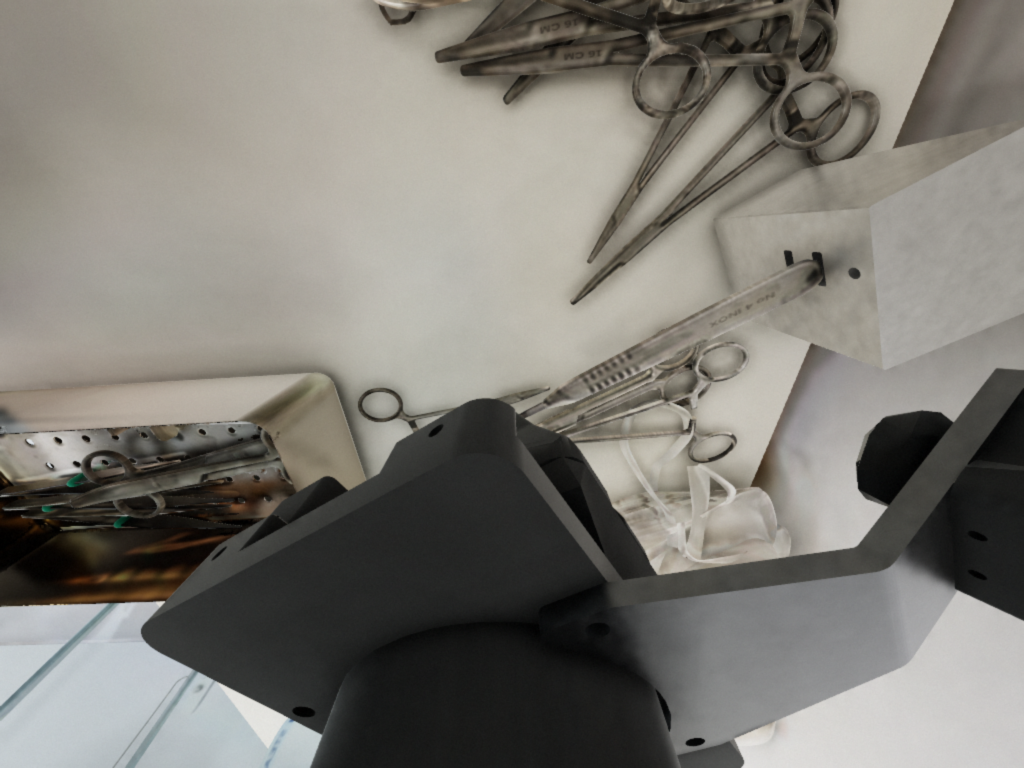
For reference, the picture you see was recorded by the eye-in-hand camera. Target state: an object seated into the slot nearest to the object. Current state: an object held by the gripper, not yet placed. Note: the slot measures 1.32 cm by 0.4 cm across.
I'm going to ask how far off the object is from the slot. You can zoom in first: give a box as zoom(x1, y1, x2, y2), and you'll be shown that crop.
zoom(680, 170, 860, 350)
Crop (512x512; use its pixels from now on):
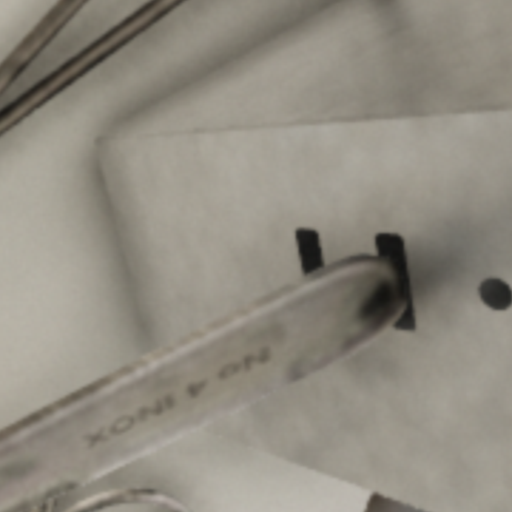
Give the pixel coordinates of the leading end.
(397, 280)
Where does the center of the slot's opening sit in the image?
(395, 282)
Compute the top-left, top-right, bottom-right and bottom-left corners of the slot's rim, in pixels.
(374, 232), (402, 234), (417, 332), (389, 327)
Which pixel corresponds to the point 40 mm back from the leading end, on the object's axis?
(66, 444)
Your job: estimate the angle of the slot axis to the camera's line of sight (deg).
57°
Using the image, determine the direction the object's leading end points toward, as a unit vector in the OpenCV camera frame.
[0.85, -0.45, -0.29]
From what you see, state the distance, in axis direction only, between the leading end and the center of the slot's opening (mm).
1.2 mm
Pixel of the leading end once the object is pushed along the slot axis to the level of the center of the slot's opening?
(408, 275)
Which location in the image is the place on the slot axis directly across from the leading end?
(385, 287)
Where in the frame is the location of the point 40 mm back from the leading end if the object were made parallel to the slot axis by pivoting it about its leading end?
(73, 440)
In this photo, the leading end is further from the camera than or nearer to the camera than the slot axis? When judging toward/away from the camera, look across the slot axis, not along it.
nearer
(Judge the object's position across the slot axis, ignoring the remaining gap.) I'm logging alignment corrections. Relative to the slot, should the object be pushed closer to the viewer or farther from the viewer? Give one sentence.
It should be pushed farther from the viewer.
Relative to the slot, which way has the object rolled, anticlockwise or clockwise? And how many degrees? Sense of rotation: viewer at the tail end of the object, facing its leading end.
clockwise, 1°
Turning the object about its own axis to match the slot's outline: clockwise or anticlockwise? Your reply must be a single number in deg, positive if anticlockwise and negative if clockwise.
1
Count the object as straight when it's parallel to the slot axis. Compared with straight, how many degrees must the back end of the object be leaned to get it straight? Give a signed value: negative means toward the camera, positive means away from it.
-4°
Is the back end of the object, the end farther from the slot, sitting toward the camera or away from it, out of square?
Away from it
